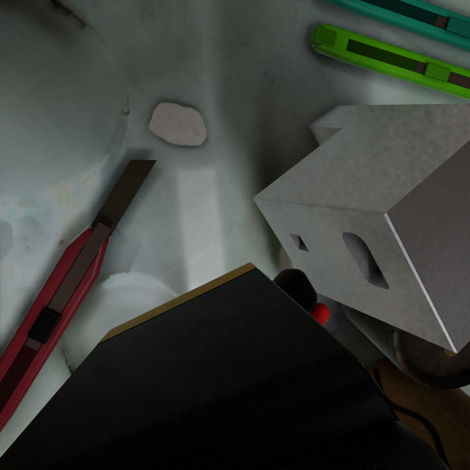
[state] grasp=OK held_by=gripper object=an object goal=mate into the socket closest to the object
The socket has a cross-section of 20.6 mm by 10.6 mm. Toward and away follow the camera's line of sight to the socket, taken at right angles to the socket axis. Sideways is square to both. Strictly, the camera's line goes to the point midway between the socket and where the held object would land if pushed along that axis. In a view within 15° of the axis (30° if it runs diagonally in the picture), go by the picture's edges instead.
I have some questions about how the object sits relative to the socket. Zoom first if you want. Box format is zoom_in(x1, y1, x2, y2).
zoom_in(230, 170, 420, 360)
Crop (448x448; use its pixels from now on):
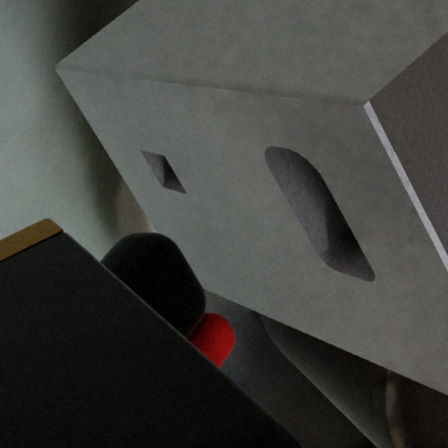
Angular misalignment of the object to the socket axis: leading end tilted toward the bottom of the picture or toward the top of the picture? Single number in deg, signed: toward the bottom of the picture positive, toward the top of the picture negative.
-10
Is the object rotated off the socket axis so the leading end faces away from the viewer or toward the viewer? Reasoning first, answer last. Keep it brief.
If it were straight, the object would be seen about 73° from end-on
It's seen about 58° from end-on
Its rear end leans 73 - 58 = 15° toward the viewer, so its leading end points away from the viewer
Answer: away
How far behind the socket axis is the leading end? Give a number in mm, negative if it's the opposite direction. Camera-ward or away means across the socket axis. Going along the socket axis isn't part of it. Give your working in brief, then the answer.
Leading end at (185, 281), socket at (317, 213)
Gap along the axis ≈ 16.6 mm
Pushed straight in, it lands at (277, 201)
Its miss has a component of 20.7 px away from the viewer
Scale that way ≈ 3.2 px/mm
Offset = 20.7 / 3.2 = 6.5 mm
Answer: 6.5
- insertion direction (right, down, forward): [0.76, -0.60, 0.24]
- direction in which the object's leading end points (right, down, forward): [0.60, -0.61, 0.52]
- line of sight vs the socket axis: 66°
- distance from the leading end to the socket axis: 7.9 mm
